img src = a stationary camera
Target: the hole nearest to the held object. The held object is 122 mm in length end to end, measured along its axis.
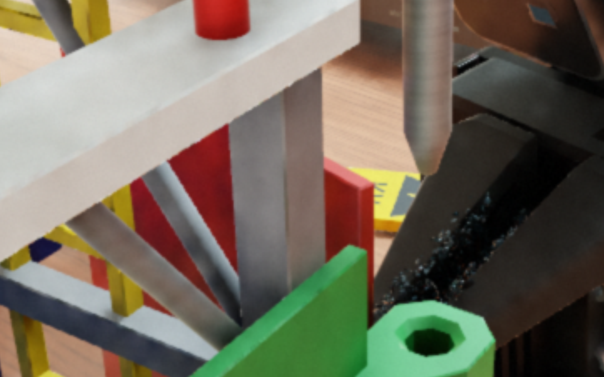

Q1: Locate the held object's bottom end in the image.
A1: (427, 172)

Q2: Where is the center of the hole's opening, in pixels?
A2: (429, 335)

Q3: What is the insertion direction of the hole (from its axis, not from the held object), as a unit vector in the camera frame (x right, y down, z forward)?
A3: [0.02, 0.85, 0.52]

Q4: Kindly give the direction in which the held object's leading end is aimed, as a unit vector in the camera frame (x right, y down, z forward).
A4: [0.05, 0.85, 0.53]

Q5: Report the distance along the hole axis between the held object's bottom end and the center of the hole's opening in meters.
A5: 0.025 m

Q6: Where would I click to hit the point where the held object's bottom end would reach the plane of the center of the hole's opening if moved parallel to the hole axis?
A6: (422, 330)

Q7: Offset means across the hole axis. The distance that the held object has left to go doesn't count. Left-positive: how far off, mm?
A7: 1 mm

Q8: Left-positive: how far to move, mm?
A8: -1 mm

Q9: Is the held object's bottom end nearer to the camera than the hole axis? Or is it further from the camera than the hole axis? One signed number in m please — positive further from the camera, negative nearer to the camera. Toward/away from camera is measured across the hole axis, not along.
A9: +0.001

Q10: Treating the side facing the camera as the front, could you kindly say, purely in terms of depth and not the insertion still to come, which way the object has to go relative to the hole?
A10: Toward the front

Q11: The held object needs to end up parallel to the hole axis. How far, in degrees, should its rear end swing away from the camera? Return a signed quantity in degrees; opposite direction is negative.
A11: 0
